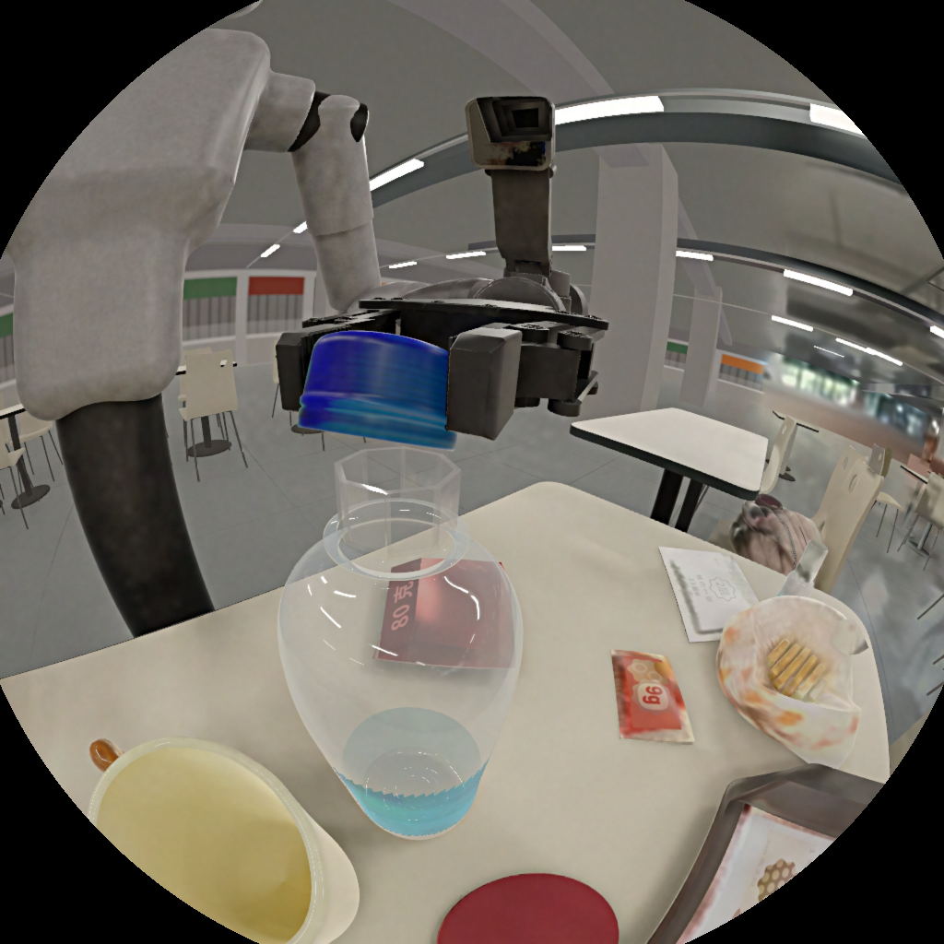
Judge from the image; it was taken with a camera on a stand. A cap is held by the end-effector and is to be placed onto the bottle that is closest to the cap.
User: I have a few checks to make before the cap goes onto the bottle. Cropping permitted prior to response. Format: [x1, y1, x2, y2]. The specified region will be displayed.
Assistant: [250, 250, 580, 580]
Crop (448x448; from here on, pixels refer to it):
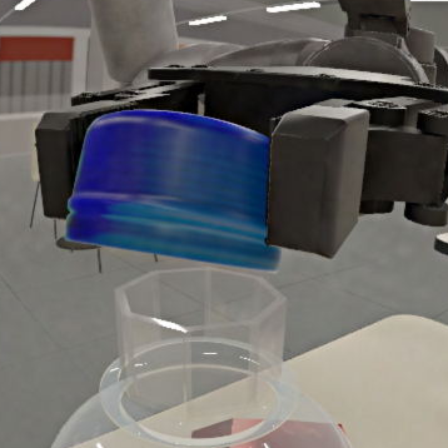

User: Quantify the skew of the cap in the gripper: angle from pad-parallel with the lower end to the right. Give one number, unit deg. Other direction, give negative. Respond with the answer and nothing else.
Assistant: 0
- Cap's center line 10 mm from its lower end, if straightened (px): (171, 187)
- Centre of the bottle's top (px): (198, 293)
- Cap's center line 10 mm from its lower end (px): (182, 188)
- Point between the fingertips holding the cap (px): (153, 179)
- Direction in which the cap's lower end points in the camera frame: [-0.16, 0.99, 0.05]

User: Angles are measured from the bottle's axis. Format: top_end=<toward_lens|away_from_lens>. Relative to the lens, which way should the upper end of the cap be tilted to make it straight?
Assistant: top_end=toward_lens

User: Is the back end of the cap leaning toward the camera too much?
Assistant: No
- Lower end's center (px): (170, 256)
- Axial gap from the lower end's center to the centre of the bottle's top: 5.9 mm

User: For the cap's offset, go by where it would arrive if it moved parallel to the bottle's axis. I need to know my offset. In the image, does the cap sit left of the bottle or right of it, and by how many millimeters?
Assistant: Left of it, 4.1 mm

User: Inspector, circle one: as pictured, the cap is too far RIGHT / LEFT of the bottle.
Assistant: Left
